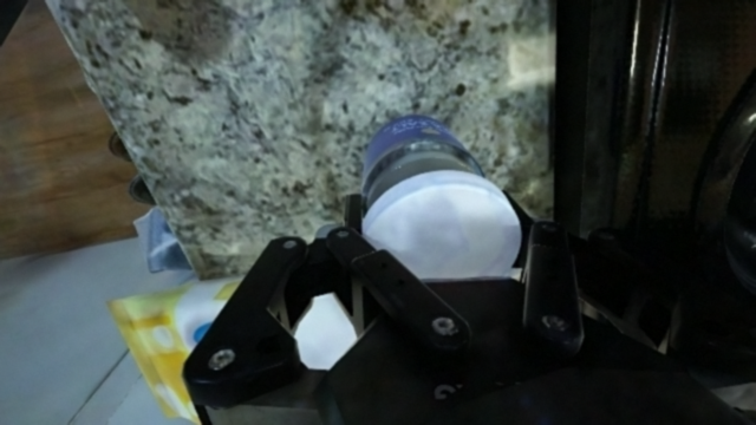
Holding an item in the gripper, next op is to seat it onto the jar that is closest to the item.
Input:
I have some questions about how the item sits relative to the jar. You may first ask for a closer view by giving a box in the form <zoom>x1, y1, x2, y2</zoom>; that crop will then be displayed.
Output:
<zoom>300, 90, 560, 350</zoom>
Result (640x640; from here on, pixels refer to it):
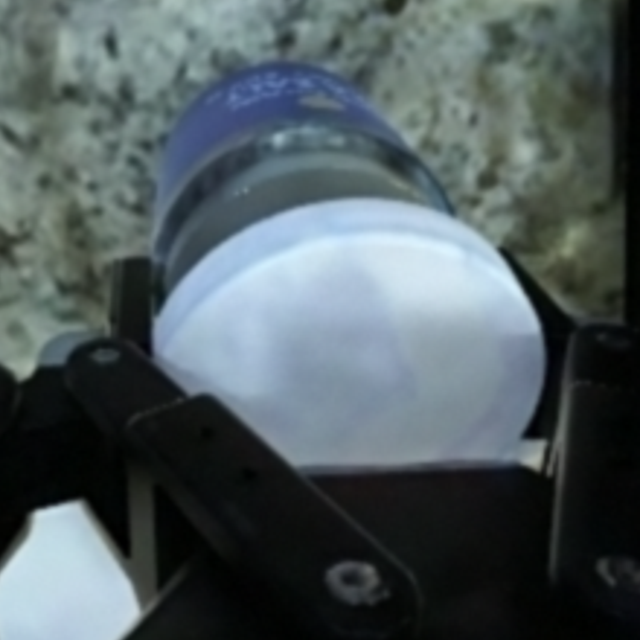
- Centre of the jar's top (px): (315, 314)
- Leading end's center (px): (333, 366)
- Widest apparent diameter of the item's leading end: 386 px
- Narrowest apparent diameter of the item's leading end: 289 px
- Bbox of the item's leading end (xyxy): [145, 198, 523, 495]
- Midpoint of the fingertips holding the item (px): (301, 285)
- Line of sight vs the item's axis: 40.7°
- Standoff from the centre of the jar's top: 14.8 mm
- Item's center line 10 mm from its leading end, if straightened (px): (343, 396)
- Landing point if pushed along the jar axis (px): (320, 327)
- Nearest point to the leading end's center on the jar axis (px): (328, 352)
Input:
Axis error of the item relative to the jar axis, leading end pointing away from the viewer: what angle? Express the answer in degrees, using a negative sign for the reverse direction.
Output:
-9.0
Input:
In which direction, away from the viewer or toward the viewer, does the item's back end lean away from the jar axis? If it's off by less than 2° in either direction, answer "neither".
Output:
Away
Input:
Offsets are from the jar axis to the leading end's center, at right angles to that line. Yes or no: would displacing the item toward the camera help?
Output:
Yes
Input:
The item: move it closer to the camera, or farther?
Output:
Closer
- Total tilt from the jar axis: 9.0°
